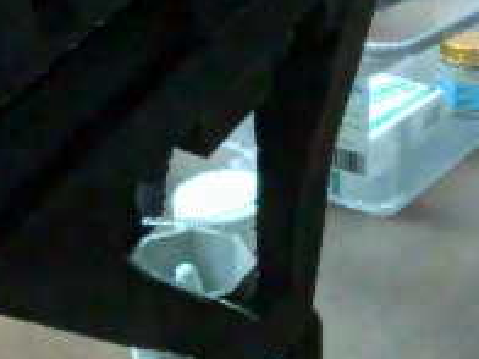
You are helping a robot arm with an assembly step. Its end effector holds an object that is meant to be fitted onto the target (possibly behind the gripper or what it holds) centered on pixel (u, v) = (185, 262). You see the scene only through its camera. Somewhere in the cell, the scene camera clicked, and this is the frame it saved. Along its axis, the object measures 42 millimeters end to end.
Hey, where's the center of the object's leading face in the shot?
(175, 177)
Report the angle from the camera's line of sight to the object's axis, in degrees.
62
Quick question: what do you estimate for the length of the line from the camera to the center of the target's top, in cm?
14.5 cm
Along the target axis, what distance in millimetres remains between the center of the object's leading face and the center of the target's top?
18 mm
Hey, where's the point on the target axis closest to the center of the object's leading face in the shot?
(173, 176)
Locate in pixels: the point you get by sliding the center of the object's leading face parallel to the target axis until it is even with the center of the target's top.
(186, 264)
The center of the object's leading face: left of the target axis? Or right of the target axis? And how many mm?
0 mm
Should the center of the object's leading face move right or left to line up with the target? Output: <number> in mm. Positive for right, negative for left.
0
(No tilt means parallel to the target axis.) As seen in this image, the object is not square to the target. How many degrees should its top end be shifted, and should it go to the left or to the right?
5 degrees, to the left
